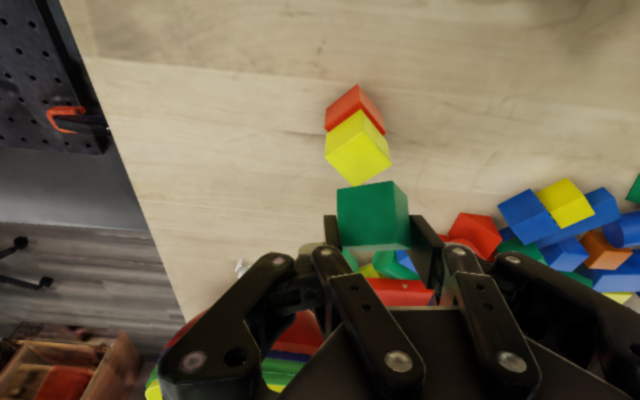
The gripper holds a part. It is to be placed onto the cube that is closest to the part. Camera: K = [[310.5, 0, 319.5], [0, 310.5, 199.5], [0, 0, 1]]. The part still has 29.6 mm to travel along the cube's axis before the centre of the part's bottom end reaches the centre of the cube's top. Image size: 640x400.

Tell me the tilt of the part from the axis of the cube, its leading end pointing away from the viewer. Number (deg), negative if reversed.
-34
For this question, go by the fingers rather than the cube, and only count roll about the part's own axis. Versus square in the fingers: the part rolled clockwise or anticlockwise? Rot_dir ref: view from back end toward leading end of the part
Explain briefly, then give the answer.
Across its leading end, its midline runs from x=347, y=195 to x=400, y=188
Square in the fingers, that would run from x=345, y=192 to x=400, y=192
So it's rolled about 29° anticlockwise
=> anticlockwise
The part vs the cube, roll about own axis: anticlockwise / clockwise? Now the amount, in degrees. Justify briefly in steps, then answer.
Across its leading end, its midline runs from x=347, y=195 to x=400, y=188
Matched to the cube, that would run from x=350, y=197 to x=398, y=186
So it's rolled about 13° clockwise
=> clockwise, 13°
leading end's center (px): x=373, y=192
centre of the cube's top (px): x=358, y=161
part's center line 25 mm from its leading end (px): x=375, y=239
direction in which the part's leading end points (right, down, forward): [-0.01, -0.97, 0.26]
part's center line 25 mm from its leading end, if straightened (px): x=377, y=226
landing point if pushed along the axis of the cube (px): x=369, y=160
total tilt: 34°
